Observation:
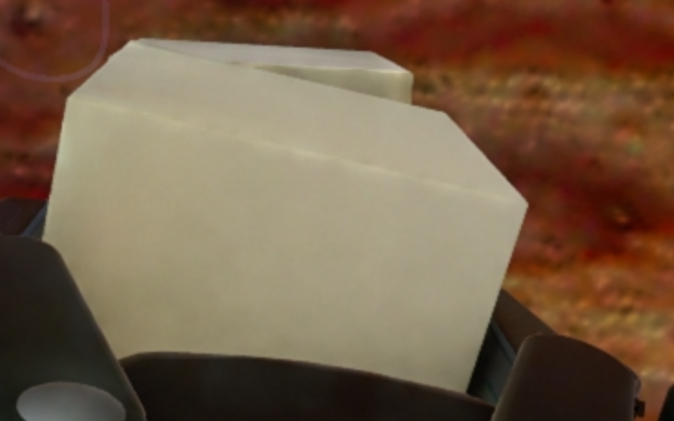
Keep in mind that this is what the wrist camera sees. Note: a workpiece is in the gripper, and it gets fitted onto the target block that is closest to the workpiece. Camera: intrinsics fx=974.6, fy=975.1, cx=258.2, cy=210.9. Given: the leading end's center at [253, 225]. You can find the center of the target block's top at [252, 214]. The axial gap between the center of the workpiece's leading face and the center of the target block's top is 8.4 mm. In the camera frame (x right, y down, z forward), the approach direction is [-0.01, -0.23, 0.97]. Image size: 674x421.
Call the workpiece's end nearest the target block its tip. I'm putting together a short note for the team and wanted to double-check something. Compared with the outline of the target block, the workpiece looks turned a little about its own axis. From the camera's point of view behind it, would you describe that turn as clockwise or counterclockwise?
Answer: Clockwise
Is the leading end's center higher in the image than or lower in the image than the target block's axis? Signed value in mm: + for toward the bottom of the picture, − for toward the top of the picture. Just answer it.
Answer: 0.2
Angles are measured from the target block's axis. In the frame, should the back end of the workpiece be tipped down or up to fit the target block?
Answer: up
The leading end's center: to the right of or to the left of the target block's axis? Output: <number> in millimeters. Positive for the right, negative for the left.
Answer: 0.1
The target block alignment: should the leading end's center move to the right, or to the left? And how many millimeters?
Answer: 0.1 mm left
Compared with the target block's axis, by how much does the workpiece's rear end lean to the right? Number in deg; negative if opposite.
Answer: -1
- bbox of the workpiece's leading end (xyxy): [73, 38, 447, 393]
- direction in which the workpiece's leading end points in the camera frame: [0.00, -0.30, 0.96]
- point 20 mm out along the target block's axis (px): [253, 240]
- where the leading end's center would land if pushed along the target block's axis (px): [253, 215]
